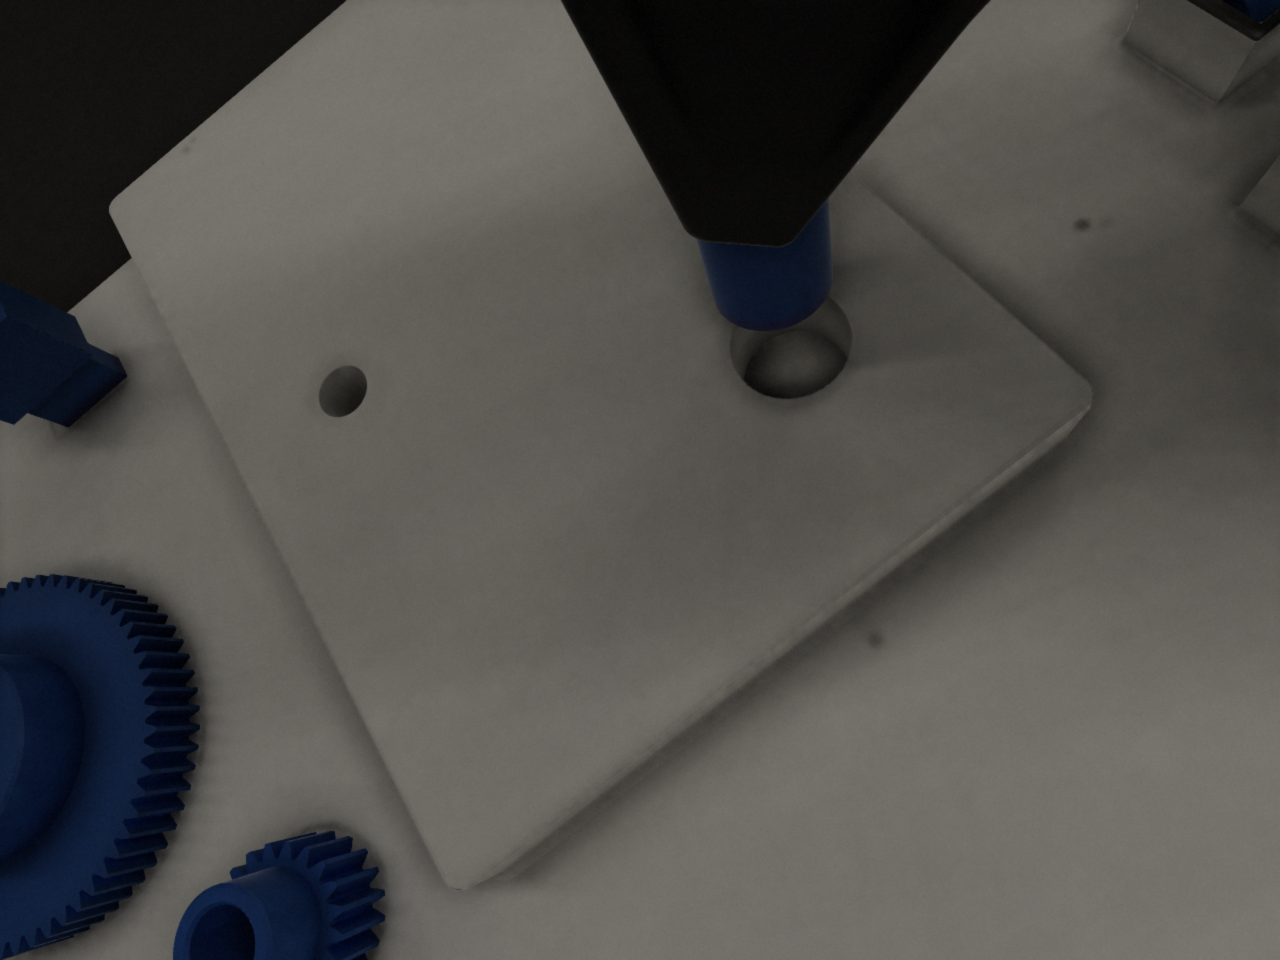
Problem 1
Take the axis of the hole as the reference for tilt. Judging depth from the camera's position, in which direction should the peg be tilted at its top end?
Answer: Toward the camera's position
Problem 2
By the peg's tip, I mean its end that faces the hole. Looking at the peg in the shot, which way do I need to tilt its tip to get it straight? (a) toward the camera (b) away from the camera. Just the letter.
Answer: b
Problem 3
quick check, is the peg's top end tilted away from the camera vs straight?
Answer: yes
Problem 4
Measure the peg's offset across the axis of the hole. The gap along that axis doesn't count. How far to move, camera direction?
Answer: 5.0 mm toward the camera.
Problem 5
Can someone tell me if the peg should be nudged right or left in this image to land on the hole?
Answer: It should be nudged right.
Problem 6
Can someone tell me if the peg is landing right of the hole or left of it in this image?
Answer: It's landing left of it.
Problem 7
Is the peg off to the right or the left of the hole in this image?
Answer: The left
